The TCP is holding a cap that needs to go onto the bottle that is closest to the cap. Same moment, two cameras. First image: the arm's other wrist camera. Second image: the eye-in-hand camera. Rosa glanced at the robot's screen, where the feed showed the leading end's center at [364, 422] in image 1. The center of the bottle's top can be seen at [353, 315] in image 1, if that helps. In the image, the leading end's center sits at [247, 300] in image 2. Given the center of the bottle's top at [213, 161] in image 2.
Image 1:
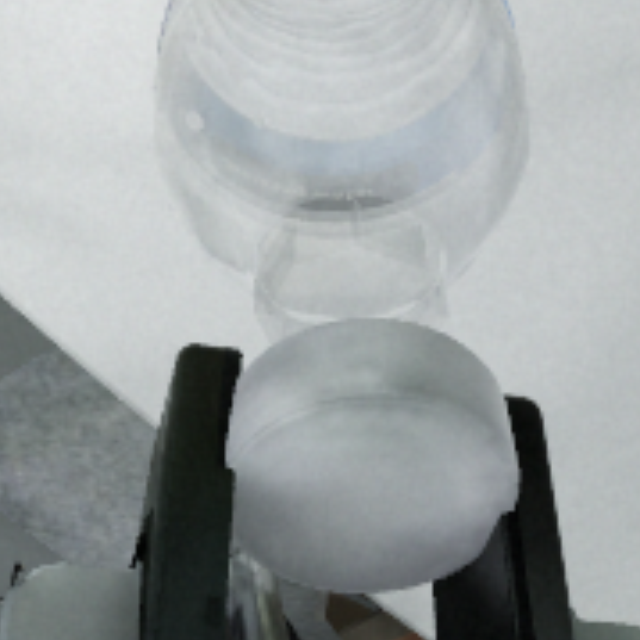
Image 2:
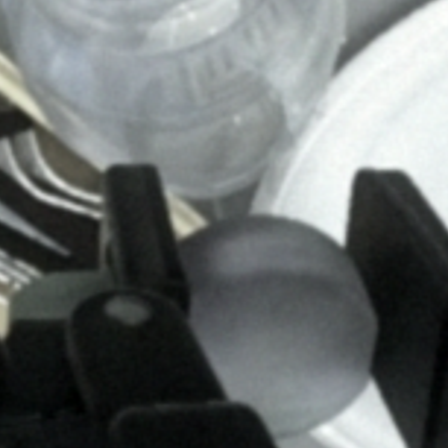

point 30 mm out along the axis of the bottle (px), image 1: [363, 492]
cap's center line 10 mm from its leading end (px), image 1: [368, 490]
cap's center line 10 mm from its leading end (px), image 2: [261, 350]
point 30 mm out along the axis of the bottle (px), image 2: [248, 284]
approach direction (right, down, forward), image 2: [0.01, -0.50, 0.86]
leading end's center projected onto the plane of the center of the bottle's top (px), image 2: [218, 195]
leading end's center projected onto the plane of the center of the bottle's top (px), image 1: [355, 276]

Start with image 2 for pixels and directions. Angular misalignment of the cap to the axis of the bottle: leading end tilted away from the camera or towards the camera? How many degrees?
towards, 1 deg

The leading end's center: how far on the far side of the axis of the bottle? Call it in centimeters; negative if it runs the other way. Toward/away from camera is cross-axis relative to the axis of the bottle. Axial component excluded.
0.62

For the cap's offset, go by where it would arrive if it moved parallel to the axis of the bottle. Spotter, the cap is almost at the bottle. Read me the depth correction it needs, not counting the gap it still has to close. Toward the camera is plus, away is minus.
+6.2 mm
